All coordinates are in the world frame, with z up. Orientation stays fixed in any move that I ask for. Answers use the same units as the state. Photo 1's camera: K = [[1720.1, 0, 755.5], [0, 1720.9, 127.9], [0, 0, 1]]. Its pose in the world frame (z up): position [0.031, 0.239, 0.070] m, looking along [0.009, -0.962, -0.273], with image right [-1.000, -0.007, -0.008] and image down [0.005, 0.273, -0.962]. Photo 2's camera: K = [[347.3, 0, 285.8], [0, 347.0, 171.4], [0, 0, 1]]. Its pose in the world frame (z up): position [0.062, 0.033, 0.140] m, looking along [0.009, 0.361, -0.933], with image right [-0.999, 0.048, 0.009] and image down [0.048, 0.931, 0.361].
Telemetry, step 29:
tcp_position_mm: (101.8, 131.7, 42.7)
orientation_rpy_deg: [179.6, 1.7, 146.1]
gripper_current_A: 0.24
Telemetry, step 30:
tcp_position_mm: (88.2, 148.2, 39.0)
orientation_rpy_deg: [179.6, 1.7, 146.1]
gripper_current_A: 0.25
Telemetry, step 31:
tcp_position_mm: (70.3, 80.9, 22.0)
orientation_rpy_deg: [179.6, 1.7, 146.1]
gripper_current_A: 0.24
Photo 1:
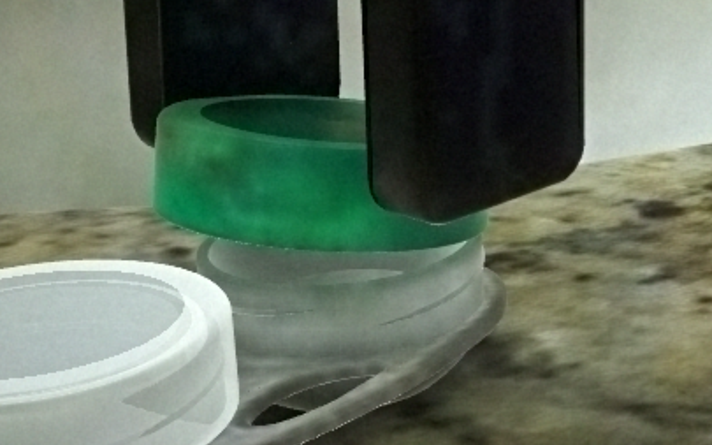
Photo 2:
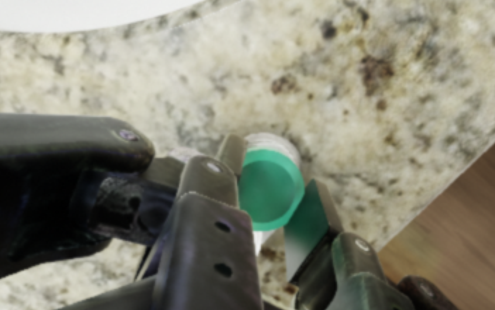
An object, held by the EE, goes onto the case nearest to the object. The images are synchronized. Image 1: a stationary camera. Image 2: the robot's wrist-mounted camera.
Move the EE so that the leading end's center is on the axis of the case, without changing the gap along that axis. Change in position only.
(-0.8, -2.3, 0.0)
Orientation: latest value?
[179.6, 1.7, 146.1]
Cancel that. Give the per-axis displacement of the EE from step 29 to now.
(-31.5, -50.8, -20.7)
